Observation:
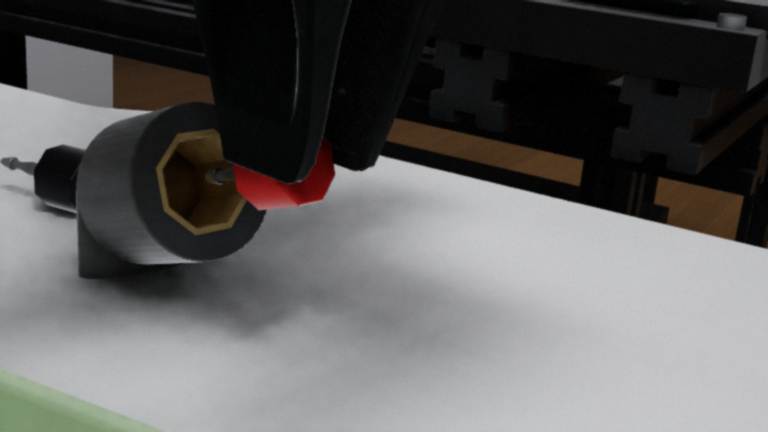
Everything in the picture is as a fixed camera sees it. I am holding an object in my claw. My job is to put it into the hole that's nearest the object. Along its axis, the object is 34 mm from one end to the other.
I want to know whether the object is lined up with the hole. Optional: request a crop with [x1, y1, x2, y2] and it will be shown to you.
[100, 90, 300, 290]
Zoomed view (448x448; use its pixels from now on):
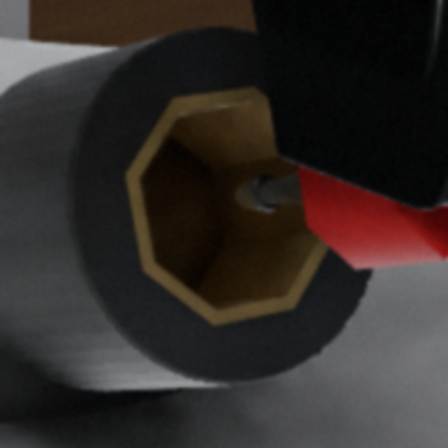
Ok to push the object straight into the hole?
No. Tilt the object's back end 6° toward the camera, pivoting on its leading end. Then guide it straight in.
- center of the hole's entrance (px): (234, 205)
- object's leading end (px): (241, 196)
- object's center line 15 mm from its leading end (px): (333, 183)
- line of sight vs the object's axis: 37°
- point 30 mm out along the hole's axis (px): (398, 179)
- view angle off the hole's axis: 31°
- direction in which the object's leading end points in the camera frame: [-0.72, 0.06, 0.69]
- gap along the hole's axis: 2 mm
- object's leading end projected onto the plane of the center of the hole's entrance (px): (229, 198)
